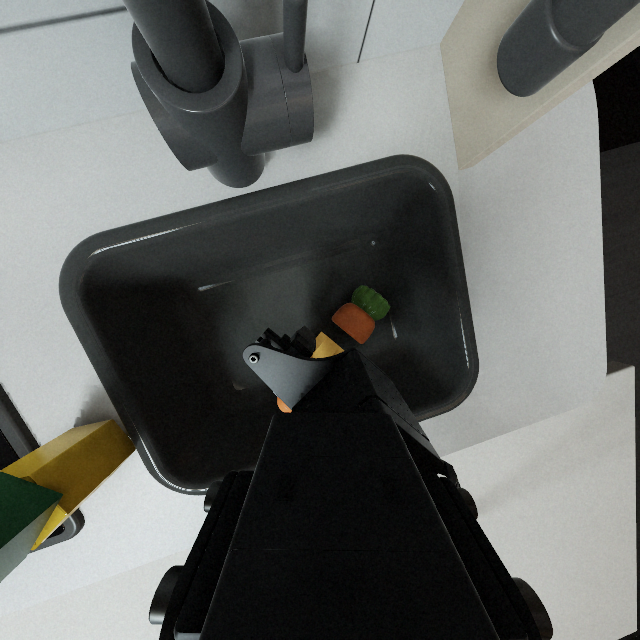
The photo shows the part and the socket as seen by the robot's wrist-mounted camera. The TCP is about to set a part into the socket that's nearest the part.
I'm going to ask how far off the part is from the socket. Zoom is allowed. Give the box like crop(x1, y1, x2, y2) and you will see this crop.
crop(250, 260, 410, 420)
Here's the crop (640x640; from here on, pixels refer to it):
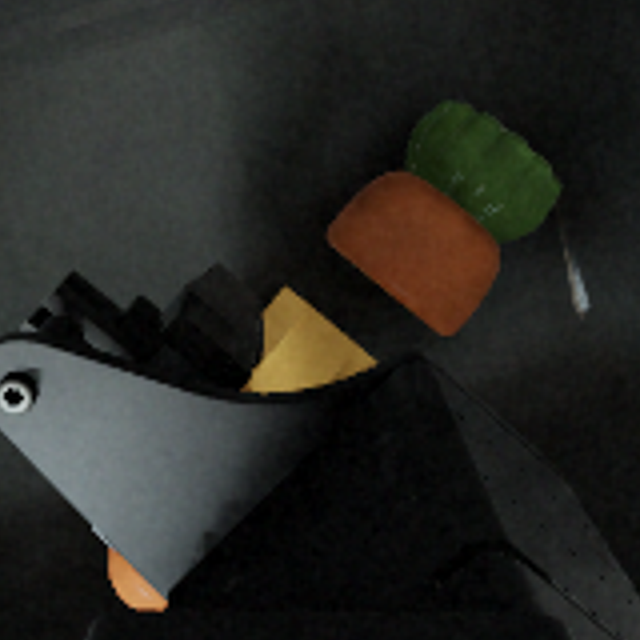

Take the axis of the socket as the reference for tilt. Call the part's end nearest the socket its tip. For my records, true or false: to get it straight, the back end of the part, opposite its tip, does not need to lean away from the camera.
False

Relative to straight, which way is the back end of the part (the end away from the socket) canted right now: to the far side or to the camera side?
Camera side
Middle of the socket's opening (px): (384, 288)
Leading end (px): (344, 334)
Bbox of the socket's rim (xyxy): [331, 245, 437, 331]
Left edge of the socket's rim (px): (330, 245)
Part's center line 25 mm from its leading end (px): (265, 430)
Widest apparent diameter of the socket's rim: 137 px
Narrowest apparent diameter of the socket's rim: 1 px
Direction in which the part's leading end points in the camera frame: [0.64, -0.77, 0.05]
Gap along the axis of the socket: 12.4 mm
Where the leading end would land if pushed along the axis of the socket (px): (382, 287)
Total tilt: 5 degrees
